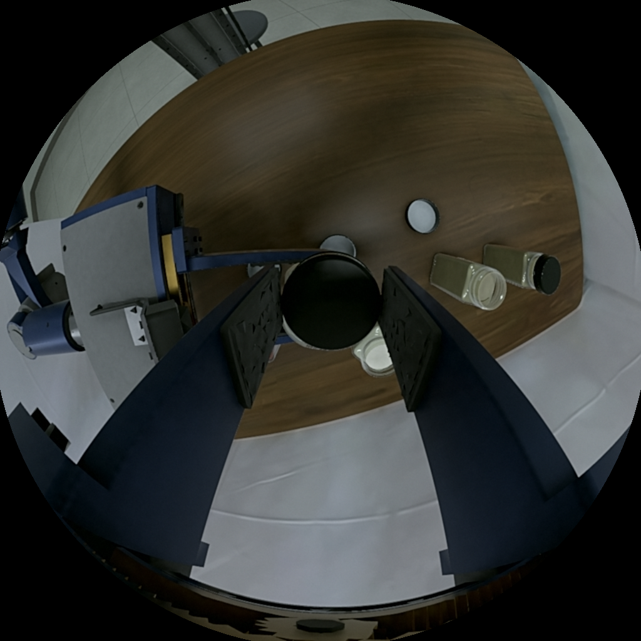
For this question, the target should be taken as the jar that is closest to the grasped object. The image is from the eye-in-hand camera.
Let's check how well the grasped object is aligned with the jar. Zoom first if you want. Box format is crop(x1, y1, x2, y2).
crop(230, 190, 430, 390)
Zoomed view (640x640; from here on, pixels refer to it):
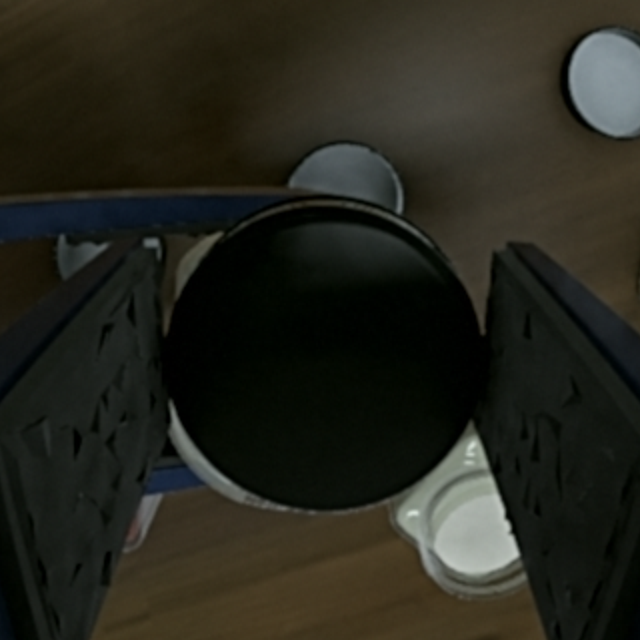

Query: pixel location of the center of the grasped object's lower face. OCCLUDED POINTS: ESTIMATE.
(325, 344)

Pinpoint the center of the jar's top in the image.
(281, 404)

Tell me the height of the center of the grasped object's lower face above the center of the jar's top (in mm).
2.9 mm

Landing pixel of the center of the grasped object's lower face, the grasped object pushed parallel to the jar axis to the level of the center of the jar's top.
(325, 339)

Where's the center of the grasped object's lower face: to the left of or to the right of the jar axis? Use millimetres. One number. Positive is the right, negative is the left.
5.1

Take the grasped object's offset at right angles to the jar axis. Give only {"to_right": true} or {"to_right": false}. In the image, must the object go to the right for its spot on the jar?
{"to_right": false}

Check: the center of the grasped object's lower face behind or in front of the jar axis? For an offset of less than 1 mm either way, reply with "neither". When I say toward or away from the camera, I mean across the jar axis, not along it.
In front

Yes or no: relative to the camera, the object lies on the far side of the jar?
No

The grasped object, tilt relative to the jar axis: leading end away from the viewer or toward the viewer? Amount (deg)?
Away, 1°
